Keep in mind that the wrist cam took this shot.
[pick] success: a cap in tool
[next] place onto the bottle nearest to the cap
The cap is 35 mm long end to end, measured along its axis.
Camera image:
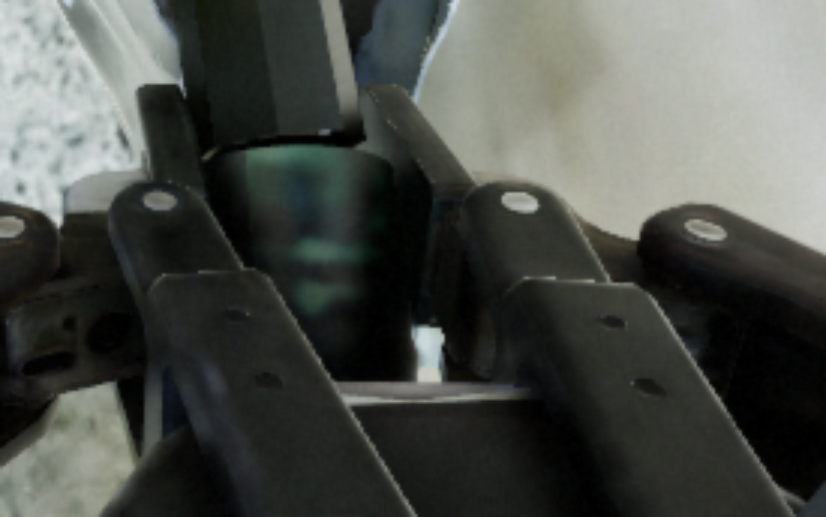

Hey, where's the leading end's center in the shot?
[285, 176]

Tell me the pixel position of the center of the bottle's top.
[278, 151]

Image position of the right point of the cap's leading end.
[393, 170]

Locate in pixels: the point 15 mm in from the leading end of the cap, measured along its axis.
[293, 278]

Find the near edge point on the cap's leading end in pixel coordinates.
[280, 145]

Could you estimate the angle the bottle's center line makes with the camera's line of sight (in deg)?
79

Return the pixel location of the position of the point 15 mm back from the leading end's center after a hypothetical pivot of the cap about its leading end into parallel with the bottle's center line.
[302, 279]

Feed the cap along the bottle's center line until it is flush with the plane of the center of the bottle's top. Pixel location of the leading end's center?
[280, 150]

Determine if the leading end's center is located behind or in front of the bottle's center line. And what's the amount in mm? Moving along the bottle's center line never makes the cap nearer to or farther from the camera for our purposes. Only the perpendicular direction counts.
Can't tell exactly from this view: probably between 9.0 mm in front and 1.0 mm behind. A closer look or another angle would help.

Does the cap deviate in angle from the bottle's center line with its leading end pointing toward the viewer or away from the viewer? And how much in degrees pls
6 deg away

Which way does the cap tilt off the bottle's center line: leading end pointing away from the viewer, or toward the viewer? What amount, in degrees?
6 deg away

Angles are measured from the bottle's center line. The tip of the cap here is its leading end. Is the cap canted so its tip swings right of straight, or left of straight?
Right
